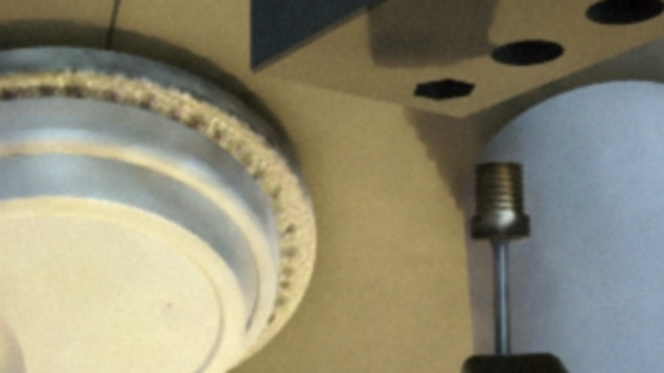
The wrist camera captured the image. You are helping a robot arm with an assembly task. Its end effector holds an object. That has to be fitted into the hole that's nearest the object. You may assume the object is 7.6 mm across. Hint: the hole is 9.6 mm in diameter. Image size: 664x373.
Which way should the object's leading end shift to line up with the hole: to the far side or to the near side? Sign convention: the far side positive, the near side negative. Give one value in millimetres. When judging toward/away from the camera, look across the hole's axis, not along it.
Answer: +2
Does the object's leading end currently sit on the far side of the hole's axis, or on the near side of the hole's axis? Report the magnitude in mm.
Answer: Near side, 2 mm
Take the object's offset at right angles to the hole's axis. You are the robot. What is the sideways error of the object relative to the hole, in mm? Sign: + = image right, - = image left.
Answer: -4 mm
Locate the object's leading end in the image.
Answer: [498, 166]
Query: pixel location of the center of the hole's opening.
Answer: [527, 53]
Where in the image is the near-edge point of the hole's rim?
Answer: [527, 40]
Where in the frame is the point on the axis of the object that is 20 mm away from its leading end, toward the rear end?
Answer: [502, 322]
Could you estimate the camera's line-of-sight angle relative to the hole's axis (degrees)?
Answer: 70 degrees
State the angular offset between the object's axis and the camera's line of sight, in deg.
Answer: 80 degrees
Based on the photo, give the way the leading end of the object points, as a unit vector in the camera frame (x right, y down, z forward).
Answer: [0.00, -0.99, 0.13]
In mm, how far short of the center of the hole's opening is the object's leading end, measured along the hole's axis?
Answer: 16 mm
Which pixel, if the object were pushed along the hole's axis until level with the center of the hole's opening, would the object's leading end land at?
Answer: [493, 49]
